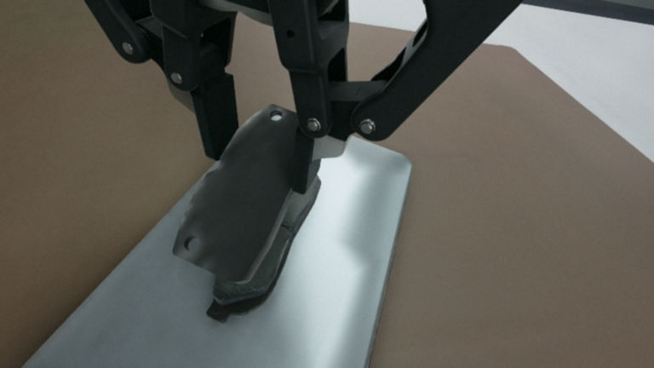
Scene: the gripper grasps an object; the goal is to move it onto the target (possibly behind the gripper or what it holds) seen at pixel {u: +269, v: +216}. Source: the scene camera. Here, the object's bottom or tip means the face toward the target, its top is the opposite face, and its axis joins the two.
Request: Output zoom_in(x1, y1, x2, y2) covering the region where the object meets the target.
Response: zoom_in(50, 68, 350, 368)
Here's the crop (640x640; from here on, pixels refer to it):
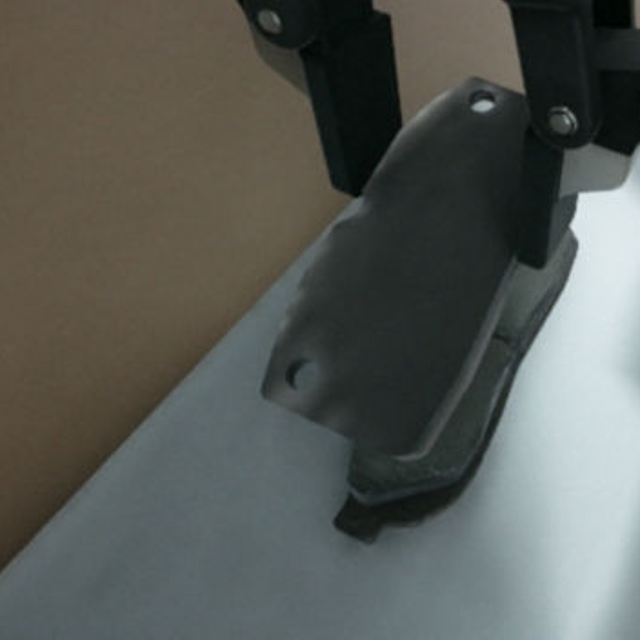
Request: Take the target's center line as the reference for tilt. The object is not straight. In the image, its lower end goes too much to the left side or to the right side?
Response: right
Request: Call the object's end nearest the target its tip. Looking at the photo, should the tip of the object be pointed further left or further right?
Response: It should be pointed further left.
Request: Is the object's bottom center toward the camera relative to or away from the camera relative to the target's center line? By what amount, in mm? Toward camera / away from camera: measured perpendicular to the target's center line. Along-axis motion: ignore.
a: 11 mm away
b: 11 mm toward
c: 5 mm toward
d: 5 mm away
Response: c
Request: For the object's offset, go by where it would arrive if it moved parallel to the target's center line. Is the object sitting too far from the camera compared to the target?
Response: No
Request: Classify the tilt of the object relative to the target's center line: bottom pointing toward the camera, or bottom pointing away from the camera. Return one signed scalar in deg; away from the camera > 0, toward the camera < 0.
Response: 16
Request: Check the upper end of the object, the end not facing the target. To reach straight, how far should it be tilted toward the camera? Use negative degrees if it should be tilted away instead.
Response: -16°
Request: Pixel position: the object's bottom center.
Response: (471, 272)
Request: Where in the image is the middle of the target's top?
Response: (467, 316)
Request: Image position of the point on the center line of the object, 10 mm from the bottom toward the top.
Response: (465, 256)
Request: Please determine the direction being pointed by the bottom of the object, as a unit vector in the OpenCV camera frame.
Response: [-0.04, 0.40, 0.91]
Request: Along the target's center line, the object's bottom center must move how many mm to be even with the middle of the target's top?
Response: 26 mm
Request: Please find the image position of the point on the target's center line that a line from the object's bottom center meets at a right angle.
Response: (469, 257)
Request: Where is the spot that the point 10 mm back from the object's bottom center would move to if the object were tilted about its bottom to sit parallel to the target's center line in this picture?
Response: (472, 245)
